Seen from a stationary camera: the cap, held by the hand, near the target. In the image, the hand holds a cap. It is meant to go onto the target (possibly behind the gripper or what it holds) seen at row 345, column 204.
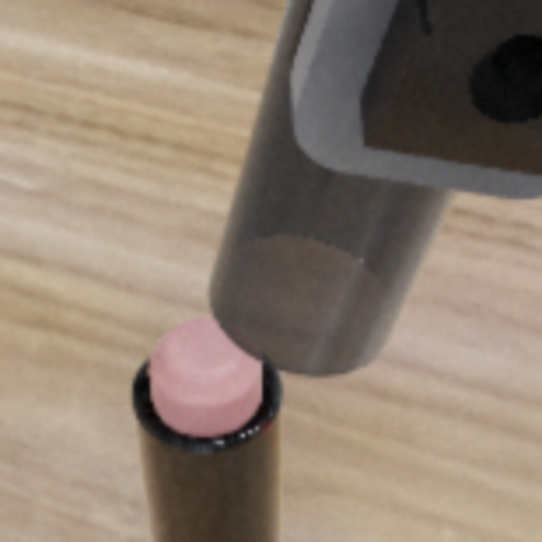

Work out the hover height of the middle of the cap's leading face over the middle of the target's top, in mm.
5
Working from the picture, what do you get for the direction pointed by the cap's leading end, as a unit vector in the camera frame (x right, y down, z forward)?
[-0.11, 0.57, 0.81]
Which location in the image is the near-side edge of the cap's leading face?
(305, 376)
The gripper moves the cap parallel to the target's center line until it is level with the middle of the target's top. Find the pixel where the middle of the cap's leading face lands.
(301, 337)
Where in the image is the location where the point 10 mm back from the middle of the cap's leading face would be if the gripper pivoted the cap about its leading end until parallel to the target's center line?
(304, 226)
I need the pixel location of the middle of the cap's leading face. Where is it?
(302, 302)
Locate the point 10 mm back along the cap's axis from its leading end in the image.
(329, 228)
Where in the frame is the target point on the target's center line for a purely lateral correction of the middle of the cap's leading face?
(201, 310)
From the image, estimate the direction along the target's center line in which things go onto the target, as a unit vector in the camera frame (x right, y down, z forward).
[0.11, 0.59, 0.80]
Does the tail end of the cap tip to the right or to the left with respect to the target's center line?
Right
